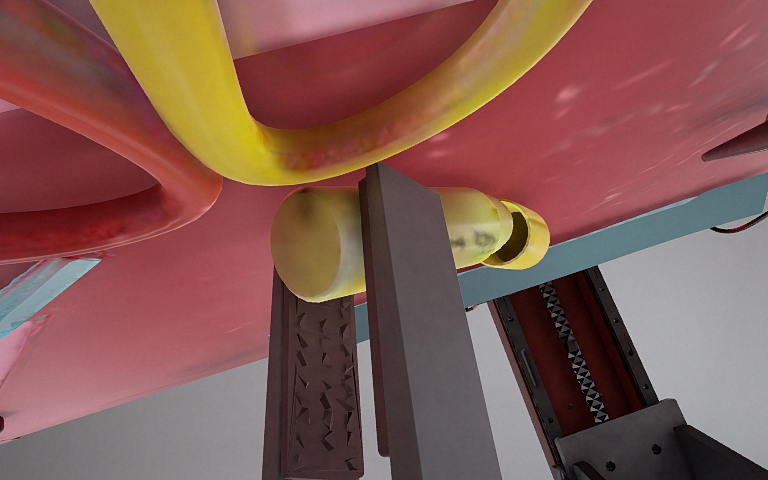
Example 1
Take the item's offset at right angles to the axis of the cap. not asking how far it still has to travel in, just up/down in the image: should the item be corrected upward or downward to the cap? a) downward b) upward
a
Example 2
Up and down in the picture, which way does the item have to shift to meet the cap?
Down
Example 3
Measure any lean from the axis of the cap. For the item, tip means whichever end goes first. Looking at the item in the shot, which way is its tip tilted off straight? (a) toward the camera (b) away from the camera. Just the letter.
a
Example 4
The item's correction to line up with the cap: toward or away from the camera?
Toward
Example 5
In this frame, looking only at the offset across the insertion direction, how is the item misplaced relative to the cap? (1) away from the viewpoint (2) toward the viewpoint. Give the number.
1
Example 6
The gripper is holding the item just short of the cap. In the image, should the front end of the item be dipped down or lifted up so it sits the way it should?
down
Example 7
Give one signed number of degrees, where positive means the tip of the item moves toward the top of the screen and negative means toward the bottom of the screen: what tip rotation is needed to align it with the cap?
-11
